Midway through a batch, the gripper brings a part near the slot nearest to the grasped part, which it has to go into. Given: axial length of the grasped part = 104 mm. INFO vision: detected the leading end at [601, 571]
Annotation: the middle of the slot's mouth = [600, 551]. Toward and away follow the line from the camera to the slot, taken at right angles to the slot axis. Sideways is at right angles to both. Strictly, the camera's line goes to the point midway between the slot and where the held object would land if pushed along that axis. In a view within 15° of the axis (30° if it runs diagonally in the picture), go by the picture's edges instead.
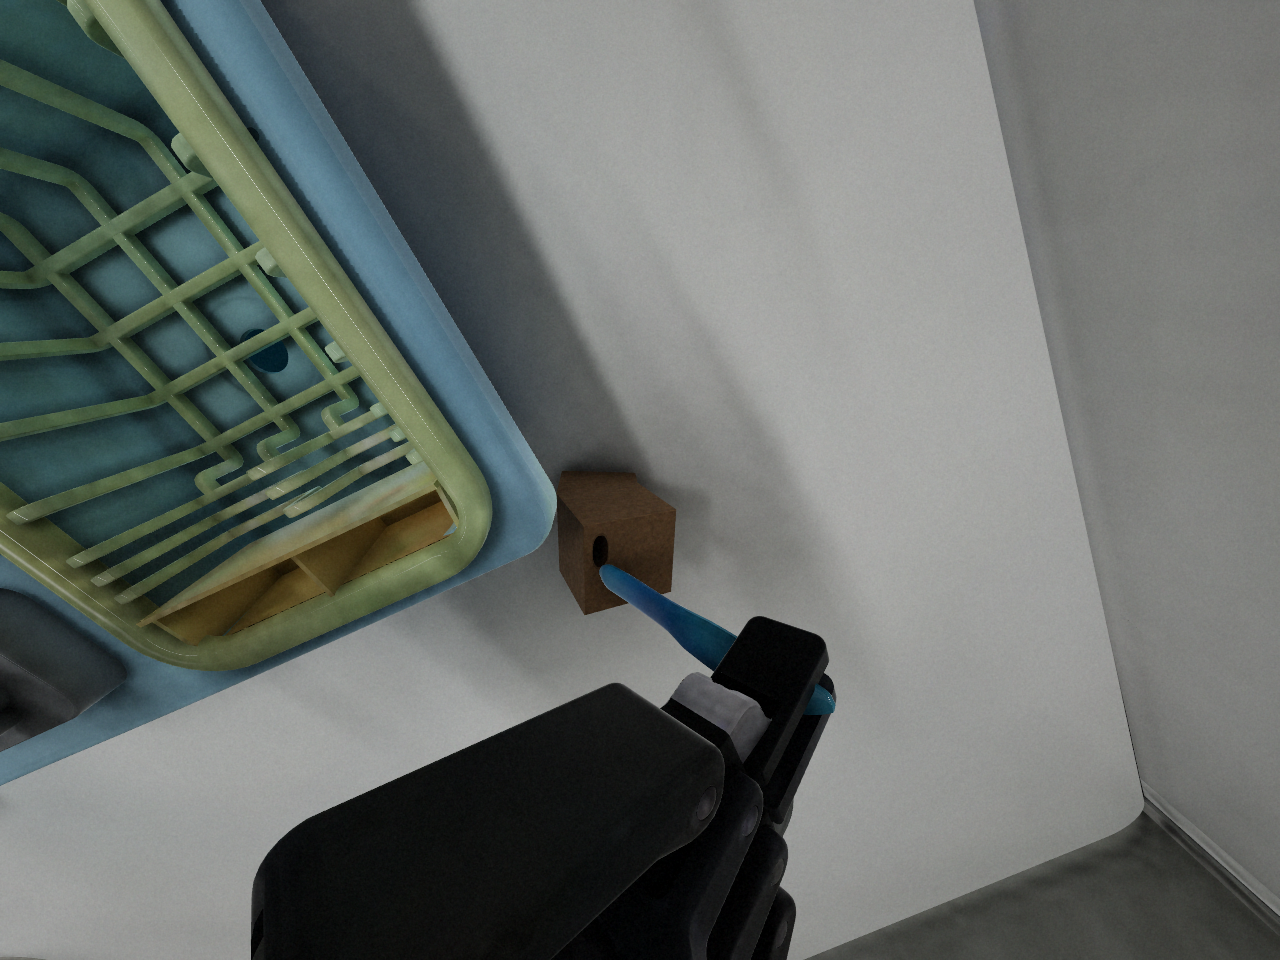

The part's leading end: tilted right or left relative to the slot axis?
Left

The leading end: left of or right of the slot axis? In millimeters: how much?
5.1 mm left

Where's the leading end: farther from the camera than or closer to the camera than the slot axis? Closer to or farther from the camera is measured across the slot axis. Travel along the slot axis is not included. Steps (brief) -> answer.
Leading end at [601, 571], slot at [600, 551]
Gap along the axis ≈ 7.0 mm
Pushed straight in, it lands at [595, 563]
Its miss has a component of 6.7 px farther from the camera
Scale that way ≈ 1.79 px/mm
Offset = 6.7 / 1.79 = 3.7 mm
So: Farther

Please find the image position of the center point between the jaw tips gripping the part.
[797, 653]

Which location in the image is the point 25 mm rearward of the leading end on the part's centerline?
[634, 593]

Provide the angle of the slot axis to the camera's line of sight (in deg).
35

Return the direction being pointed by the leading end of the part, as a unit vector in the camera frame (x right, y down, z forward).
[-0.61, -0.17, 0.78]

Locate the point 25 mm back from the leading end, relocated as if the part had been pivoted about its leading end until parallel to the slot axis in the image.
[624, 602]
